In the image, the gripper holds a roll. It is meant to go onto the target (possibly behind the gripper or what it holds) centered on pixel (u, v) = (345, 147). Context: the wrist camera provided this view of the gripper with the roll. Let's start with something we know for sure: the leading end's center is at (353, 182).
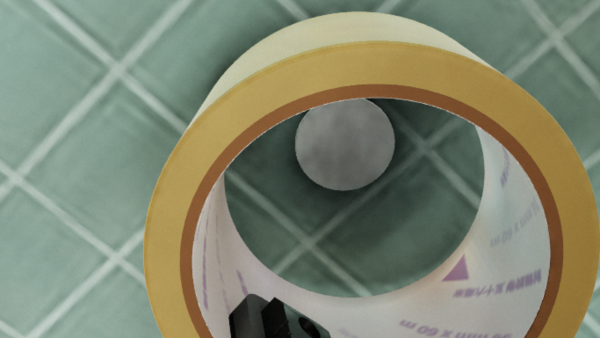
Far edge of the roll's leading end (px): (387, 323)
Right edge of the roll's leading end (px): (520, 143)
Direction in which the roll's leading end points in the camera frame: [0.01, -0.34, 0.94]
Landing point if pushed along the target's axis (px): (352, 175)
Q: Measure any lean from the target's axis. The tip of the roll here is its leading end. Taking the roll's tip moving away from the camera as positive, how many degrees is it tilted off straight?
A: 5°
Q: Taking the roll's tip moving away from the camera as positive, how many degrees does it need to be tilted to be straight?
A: -5°
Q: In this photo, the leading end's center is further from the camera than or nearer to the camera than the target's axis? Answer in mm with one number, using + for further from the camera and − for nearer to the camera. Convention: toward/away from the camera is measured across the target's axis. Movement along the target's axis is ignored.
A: 9
